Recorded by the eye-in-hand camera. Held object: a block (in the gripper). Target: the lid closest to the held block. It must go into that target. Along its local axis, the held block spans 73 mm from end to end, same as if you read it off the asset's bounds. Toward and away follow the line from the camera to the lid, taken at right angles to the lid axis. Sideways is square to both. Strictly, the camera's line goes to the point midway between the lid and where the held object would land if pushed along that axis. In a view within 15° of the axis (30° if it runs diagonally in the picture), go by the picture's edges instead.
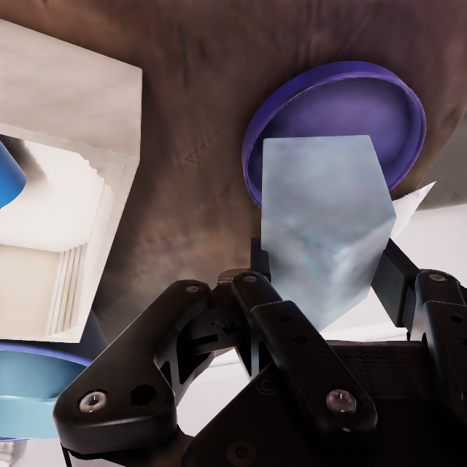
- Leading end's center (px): (310, 178)
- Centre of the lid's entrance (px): (334, 162)
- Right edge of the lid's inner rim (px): (423, 119)
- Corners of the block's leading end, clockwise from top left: (262, 136), (369, 134), (349, 213), (261, 215)
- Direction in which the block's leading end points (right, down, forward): [0.03, -0.73, 0.68]
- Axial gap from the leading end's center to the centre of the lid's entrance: 7.0 mm
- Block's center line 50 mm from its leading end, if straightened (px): (342, 256)
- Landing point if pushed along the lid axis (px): (306, 169)

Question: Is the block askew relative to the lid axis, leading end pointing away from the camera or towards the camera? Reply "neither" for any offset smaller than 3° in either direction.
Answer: Away

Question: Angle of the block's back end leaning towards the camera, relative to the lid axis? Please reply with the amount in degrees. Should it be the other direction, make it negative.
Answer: 6.8

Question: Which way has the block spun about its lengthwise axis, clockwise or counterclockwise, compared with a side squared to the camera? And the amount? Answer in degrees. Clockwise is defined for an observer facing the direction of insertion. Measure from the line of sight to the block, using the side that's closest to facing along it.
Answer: Clockwise, 13.4°

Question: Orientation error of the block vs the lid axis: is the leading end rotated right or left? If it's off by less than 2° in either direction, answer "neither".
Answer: Right

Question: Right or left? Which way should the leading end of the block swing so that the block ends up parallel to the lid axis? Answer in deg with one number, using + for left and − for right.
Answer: 7.6

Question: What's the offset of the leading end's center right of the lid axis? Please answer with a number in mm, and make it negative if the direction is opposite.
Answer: -14.1

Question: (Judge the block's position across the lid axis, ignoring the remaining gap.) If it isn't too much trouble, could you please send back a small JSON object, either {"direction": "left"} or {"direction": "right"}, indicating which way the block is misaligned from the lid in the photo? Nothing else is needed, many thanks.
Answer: {"direction": "left"}
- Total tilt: 10.2°
